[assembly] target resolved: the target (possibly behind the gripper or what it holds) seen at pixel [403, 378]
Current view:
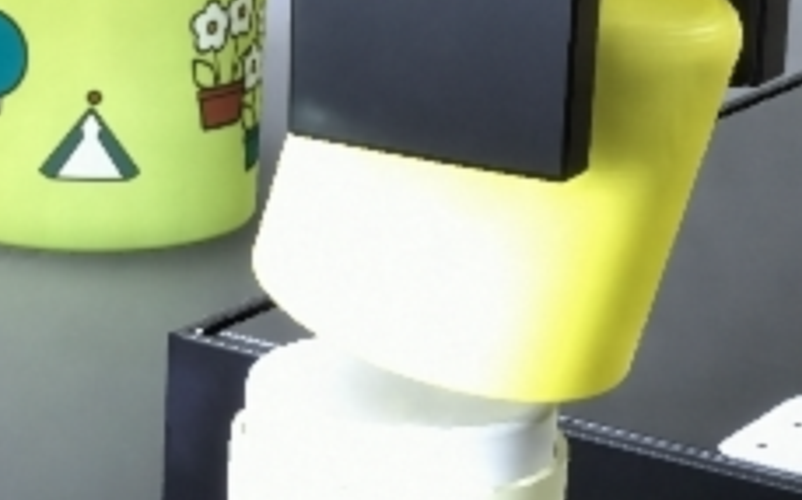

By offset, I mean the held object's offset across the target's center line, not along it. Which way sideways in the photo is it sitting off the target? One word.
right
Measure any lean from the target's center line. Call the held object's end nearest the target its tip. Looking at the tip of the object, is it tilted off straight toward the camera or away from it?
Away
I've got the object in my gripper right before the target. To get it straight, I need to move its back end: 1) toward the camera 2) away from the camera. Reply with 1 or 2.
2
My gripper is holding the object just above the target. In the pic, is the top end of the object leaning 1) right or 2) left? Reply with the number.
1
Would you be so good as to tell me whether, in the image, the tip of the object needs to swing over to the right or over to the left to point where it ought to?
It needs to swing 13° over to the right.
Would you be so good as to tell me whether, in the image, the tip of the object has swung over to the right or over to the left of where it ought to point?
It has swung 13° over to the left.
